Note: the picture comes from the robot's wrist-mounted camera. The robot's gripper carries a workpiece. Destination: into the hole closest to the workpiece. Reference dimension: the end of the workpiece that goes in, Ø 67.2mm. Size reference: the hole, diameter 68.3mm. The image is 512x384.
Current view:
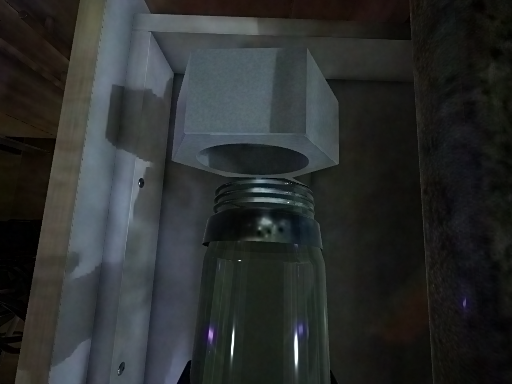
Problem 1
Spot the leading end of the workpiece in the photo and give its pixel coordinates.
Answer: (264, 196)
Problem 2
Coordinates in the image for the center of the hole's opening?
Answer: (252, 162)
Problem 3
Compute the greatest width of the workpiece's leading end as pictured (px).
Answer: 99
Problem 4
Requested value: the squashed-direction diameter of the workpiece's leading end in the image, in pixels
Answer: 31
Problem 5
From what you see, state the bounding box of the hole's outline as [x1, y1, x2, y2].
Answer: [196, 143, 308, 174]
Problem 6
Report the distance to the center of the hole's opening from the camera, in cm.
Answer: 14.3 cm
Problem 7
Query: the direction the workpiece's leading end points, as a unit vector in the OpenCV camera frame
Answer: [0.05, -0.95, 0.32]
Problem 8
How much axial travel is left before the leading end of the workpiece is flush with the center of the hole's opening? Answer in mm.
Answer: 19.9 mm
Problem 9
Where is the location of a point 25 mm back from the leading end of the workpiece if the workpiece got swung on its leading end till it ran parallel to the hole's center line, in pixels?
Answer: (262, 236)
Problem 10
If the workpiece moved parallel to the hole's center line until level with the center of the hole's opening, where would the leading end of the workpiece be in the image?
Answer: (265, 165)
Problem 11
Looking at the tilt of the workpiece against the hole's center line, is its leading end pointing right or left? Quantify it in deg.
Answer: 0°
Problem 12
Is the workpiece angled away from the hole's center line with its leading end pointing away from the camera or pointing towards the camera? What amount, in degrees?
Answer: 11° away
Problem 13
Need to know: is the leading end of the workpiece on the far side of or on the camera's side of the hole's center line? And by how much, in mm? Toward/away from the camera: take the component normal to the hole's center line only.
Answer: Hard to tell from this view: probably between 2.0 mm to the camera's side and 9.0 mm to the far side. A closer look or another angle would help.
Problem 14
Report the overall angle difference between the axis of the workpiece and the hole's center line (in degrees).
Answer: 11
